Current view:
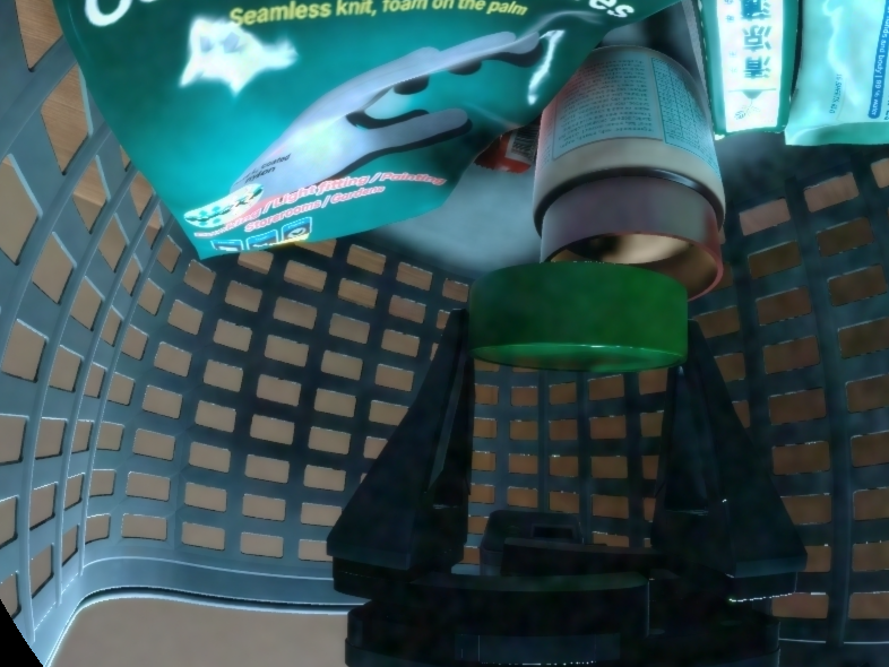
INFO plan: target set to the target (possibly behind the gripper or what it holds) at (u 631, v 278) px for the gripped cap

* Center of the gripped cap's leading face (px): (578, 297)
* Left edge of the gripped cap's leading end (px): (475, 295)
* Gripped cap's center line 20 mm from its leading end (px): (577, 360)
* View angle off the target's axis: 65°
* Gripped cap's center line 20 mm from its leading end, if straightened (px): (577, 359)
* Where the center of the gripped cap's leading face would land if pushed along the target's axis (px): (579, 277)
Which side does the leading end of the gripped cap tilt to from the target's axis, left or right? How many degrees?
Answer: Right, 1°
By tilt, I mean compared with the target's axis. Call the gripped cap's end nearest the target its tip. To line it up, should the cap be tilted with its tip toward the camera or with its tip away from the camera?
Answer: Tilt it 7° with its tip away from the camera.
